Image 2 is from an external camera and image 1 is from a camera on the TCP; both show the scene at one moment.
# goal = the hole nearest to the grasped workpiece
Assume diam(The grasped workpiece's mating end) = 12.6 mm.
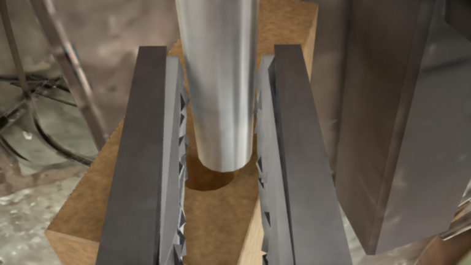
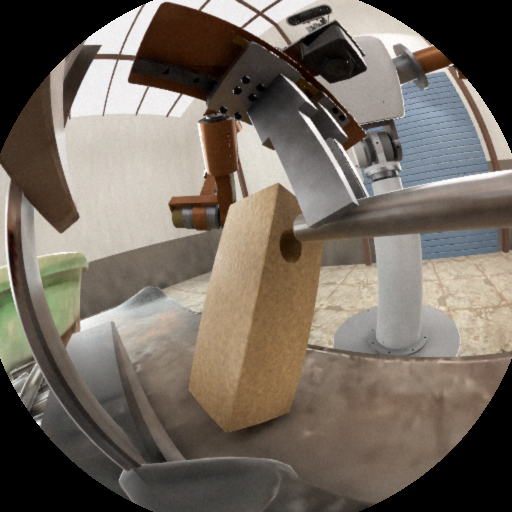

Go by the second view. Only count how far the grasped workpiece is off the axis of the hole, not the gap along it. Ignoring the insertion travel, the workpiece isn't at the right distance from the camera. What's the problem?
It's too close to the camera.
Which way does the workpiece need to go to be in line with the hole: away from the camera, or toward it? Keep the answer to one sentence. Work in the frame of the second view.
It needs to go away from the camera.
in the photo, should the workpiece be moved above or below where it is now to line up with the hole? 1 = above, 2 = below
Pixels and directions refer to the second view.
2
